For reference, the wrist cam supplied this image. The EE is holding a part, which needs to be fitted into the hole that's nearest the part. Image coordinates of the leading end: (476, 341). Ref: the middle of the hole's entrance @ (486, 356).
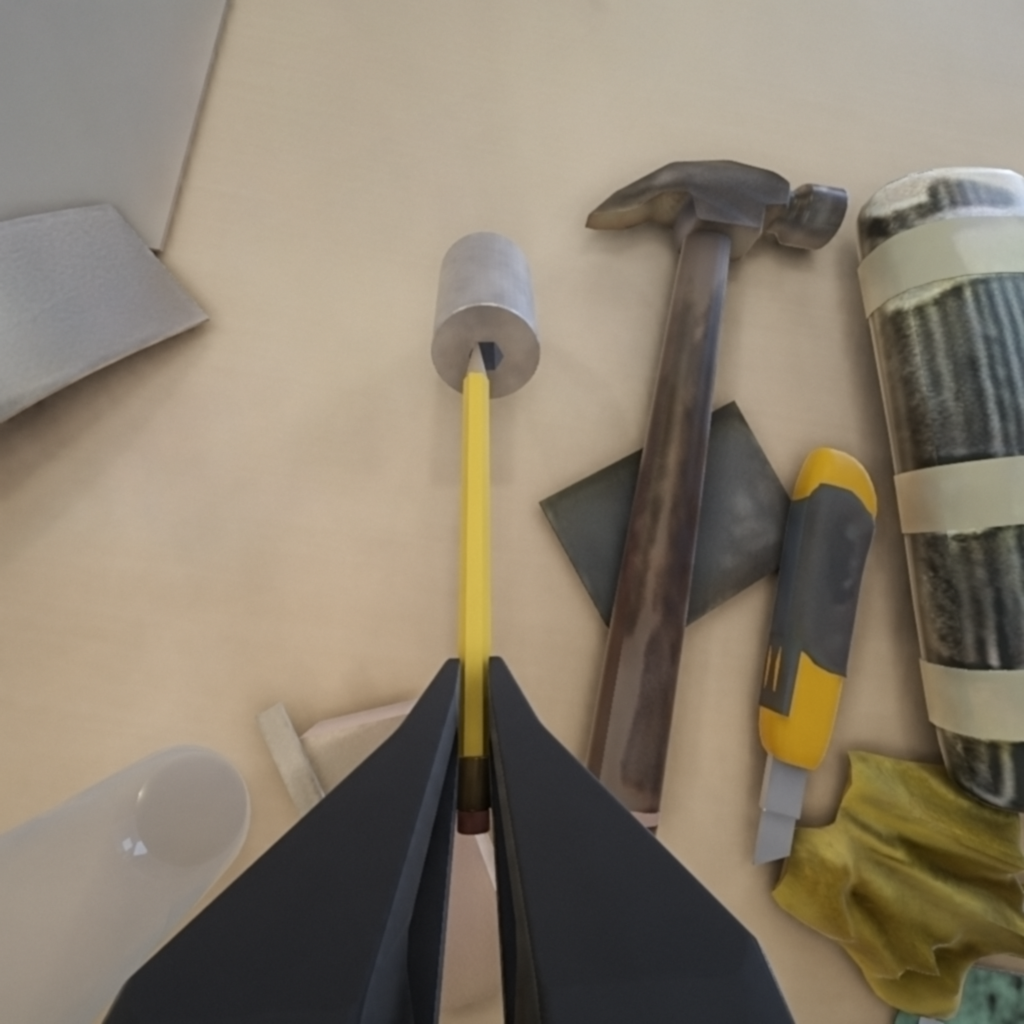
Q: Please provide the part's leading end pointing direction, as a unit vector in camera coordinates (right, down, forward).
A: [-0.03, -0.91, 0.41]
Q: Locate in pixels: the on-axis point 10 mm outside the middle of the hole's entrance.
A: (486, 374)
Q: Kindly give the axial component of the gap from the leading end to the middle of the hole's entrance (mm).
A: 2 mm
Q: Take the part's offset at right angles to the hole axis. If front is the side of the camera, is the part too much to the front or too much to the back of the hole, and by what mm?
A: Too much to the front, 7 mm.
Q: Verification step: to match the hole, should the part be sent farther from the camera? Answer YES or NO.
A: YES
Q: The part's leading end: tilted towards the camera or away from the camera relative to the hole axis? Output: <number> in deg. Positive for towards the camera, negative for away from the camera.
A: 13
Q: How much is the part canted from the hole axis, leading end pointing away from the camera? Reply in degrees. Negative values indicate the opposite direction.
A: -13
